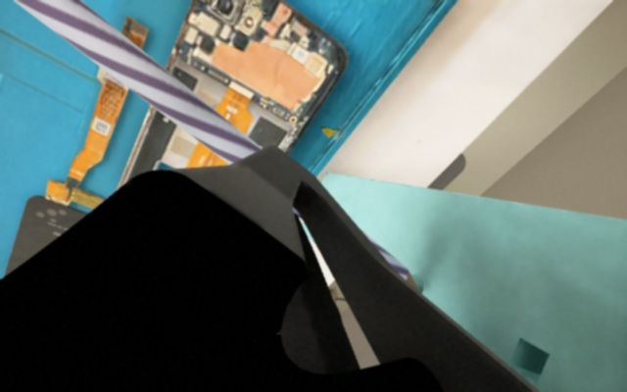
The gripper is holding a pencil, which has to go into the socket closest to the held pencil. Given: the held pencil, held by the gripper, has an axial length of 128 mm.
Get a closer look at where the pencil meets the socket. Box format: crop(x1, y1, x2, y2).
crop(370, 250, 470, 350)
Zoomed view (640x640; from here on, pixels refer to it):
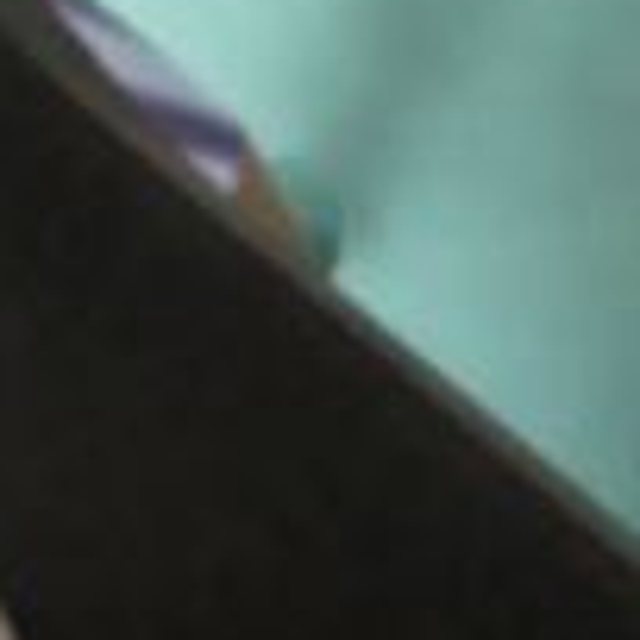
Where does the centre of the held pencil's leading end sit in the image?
(287, 262)
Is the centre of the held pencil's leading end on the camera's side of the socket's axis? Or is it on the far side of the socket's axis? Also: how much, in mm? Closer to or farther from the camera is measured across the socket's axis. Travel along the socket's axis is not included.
Camera's side, 4.4 mm
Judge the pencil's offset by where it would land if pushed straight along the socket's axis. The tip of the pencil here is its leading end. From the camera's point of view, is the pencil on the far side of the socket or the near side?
The near side
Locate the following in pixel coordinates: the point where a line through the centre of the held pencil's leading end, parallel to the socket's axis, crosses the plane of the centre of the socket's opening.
(331, 280)
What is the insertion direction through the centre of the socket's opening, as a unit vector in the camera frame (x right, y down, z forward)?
[0.83, 0.41, 0.38]
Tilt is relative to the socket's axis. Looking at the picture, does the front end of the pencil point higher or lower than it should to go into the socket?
lower
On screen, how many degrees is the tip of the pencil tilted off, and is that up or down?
12°, down
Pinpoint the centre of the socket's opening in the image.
(271, 242)
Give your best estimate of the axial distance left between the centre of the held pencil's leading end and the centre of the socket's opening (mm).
2.9 mm
